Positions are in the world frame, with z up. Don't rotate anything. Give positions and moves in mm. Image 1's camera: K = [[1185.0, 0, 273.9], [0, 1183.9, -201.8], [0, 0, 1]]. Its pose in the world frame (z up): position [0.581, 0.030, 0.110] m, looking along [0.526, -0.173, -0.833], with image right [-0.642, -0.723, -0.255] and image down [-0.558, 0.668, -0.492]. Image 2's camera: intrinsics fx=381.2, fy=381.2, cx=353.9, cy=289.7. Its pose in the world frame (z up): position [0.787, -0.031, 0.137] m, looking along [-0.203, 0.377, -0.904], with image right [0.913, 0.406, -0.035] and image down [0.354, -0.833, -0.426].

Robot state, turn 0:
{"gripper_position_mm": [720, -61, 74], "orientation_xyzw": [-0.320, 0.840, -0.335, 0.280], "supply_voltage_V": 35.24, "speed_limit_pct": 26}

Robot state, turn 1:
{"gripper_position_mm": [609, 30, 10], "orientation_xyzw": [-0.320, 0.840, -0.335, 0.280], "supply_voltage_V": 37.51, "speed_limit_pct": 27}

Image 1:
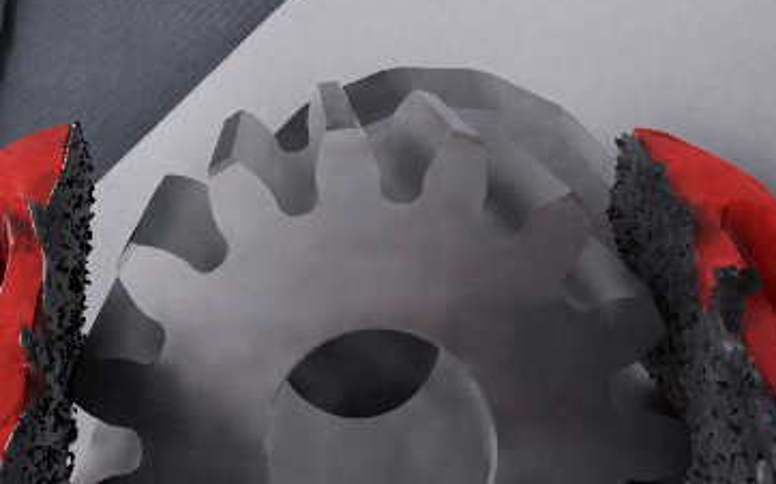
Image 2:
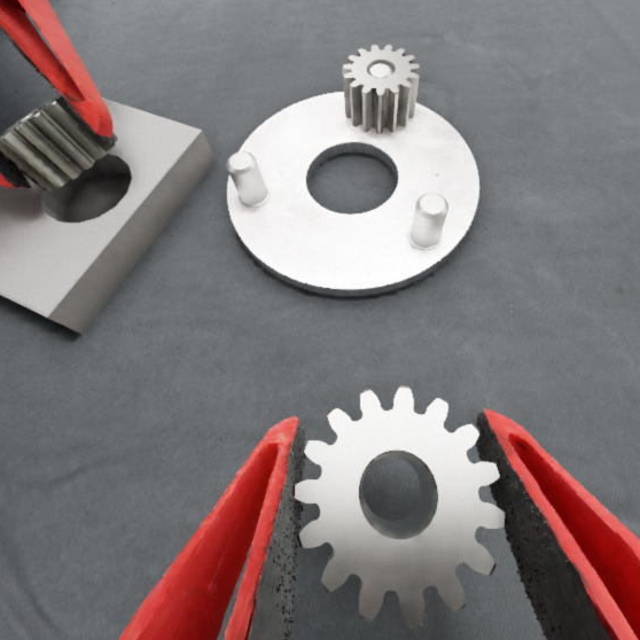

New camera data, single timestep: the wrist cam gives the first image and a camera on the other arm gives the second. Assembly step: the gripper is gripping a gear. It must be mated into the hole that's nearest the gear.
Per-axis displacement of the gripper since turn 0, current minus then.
[-111, 91, -64]
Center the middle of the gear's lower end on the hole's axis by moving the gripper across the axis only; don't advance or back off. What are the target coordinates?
[608, 24, 10]
